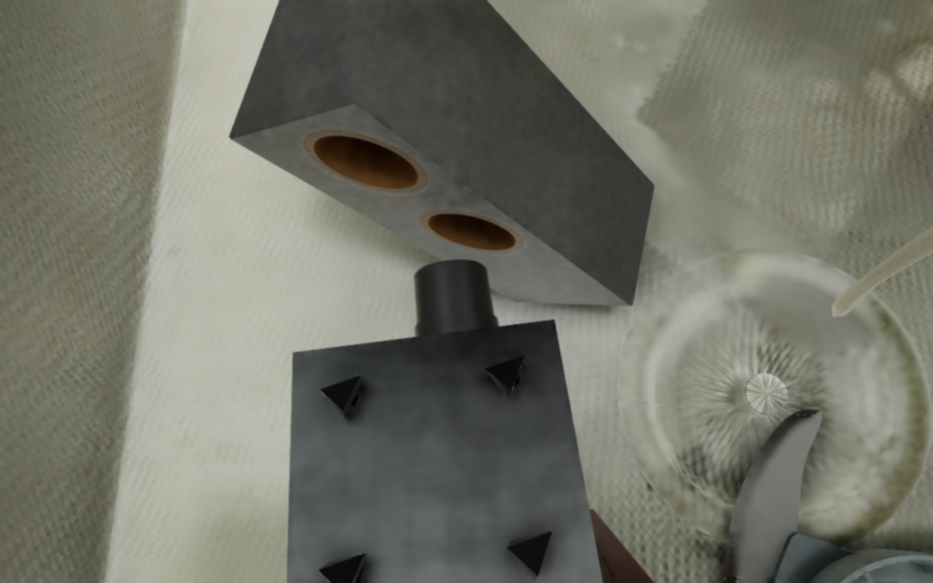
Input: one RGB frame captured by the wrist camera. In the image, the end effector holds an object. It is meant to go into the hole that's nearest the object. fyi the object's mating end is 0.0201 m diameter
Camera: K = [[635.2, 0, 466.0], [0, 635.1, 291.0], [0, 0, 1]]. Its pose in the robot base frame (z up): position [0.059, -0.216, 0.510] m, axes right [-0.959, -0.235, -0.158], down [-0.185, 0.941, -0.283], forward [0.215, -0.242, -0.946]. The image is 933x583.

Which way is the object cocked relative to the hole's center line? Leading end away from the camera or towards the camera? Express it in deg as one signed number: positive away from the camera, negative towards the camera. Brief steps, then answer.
If it were straight, the object would be seen about 75° from end-on
It's seen about 73° from end-on
Its tail end leans 75 - 73 = 2° towards the camera, so its leading end points away from the camera
So: 2
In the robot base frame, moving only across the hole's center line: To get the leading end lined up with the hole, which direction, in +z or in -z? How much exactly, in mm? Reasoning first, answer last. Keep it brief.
Move right ≈ 2.9 mm, along [-0.97, 0.00, -0.25]
Move away from the camera ≈ 4.0 mm, along [0.25, 0.00, -0.97]
z: 2.9 × -0.25 + 4.0 × -0.97 = -4.6 mm
So: -z, 4.6 mm
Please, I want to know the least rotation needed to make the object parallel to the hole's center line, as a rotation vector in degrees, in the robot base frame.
[3, 0, -20]
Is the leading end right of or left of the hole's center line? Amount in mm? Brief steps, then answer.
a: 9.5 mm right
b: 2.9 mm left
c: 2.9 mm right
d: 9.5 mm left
Leading end at (449, 270), hole at (471, 232)
Gap along the axis ≈ 11.7 mm
Pushed straight in, it lands at (461, 224)
Its miss has a component of 11.9 px left
Scale that way ≈ 4.14 px/mm
Offset = 11.9 / 4.14 = 2.9 mm
So: b
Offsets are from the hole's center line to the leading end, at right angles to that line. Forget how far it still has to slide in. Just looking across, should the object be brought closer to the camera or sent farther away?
farther away
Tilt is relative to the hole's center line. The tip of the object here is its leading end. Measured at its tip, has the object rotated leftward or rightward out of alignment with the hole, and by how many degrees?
Leftward, 20°
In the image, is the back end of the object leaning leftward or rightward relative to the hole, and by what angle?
Rightward, 20°
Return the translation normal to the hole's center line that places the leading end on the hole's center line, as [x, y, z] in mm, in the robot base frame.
[-1.8, 0.0, -4.6]
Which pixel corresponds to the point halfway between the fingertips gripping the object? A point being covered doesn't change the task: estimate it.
(487, 576)
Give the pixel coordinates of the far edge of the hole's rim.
(467, 246)
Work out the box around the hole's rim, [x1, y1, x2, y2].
[427, 213, 515, 250]
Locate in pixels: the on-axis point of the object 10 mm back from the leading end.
(454, 311)
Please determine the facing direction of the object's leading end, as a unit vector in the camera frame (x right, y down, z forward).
[-0.12, -0.96, 0.25]
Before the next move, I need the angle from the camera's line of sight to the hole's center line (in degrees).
71°
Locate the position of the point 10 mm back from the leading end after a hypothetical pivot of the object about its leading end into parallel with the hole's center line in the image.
(439, 310)
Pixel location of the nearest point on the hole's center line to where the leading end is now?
(460, 277)
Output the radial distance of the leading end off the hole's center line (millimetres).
4.9 mm
